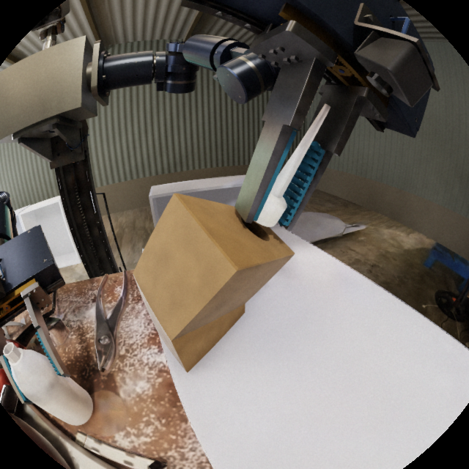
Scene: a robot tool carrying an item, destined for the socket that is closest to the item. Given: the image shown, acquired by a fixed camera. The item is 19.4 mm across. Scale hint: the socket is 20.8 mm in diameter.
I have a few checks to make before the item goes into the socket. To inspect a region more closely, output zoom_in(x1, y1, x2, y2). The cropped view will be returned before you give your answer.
zoom_in(170, 100, 340, 270)
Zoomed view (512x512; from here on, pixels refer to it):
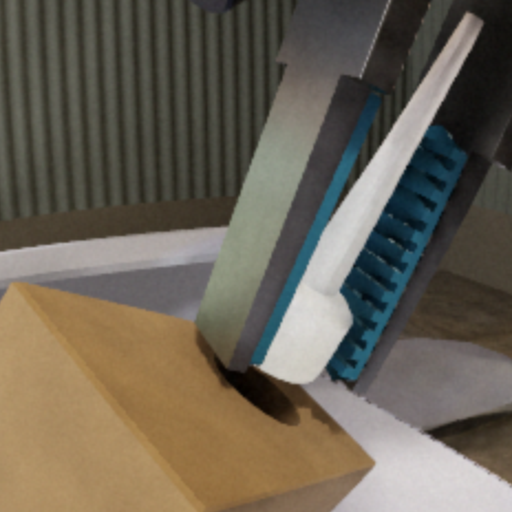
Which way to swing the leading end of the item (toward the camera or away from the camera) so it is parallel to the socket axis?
Toward
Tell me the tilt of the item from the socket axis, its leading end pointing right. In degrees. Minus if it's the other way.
6
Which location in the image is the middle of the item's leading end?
(275, 349)
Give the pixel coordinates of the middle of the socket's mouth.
(258, 388)
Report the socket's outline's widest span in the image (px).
110 px
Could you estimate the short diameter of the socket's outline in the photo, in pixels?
30 px
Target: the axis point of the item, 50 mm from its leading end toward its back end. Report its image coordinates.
(415, 120)
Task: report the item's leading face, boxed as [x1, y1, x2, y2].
[229, 317, 318, 384]
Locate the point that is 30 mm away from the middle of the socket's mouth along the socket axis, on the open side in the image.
(358, 264)
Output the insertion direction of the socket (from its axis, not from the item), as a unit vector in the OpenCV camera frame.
[-0.58, 0.73, 0.36]
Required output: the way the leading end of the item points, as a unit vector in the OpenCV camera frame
[-0.40, 0.70, 0.59]
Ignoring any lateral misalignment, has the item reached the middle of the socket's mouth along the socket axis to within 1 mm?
No
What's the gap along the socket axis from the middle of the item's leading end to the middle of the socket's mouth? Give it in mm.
7.3 mm
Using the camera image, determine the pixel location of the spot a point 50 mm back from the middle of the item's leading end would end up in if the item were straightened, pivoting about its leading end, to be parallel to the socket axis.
(438, 145)
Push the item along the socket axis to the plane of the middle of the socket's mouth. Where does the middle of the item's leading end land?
(251, 378)
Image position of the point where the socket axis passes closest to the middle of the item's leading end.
(282, 359)
